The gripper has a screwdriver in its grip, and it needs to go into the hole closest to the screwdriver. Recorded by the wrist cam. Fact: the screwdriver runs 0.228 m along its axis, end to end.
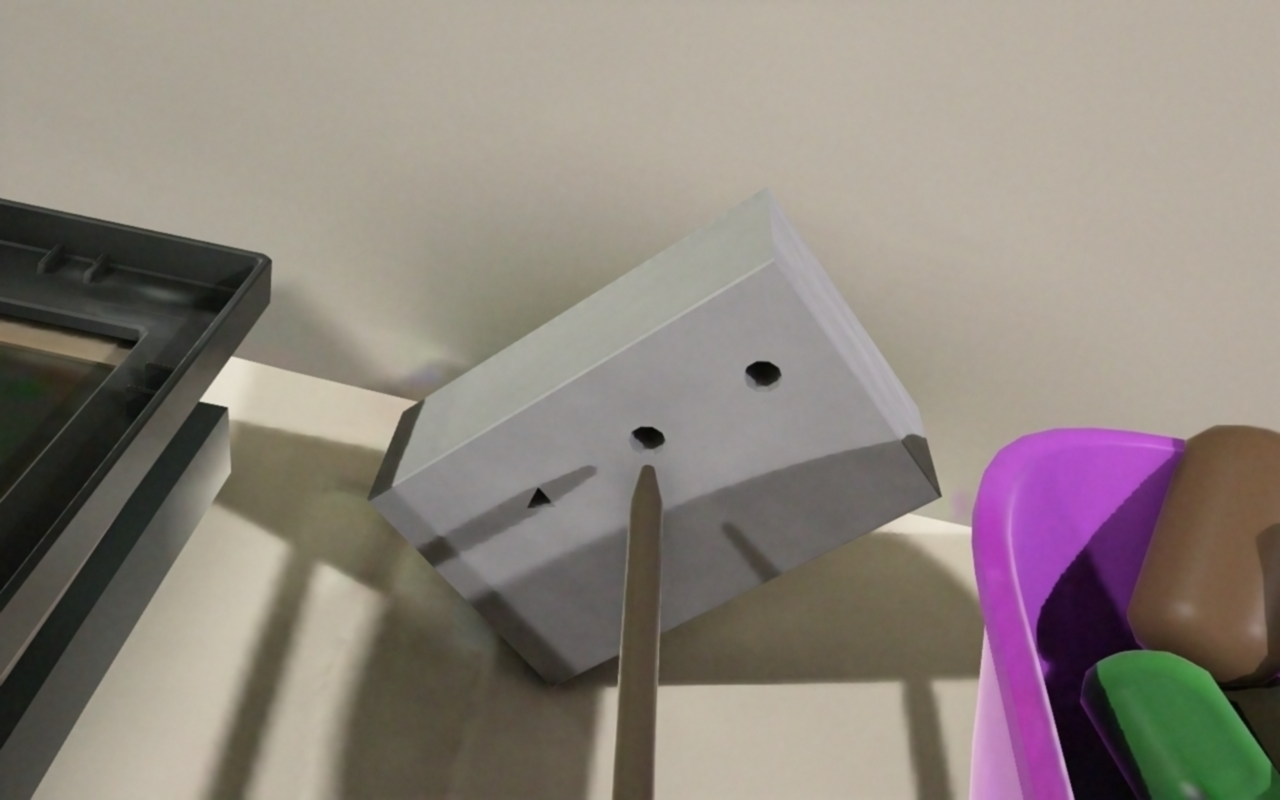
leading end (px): (647,470)
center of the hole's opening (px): (647,441)
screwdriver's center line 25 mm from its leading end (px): (643,572)
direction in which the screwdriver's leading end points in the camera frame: [0.03, -0.58, 0.82]
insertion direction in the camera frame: [0.05, -0.53, 0.85]
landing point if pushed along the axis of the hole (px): (650,440)
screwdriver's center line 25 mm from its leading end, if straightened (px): (640,565)

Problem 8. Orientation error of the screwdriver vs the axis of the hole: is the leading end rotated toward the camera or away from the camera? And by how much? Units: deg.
toward, 3 degrees

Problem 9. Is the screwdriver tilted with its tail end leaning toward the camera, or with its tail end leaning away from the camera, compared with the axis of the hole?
away

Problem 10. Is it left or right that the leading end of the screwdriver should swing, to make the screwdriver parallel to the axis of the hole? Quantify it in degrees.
right, 1 degree

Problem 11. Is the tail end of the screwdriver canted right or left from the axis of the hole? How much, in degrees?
right, 1 degree

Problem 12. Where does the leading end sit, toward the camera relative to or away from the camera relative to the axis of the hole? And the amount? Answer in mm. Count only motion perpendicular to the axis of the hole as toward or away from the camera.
0 mm

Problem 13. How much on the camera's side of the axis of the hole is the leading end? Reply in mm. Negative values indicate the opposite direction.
0
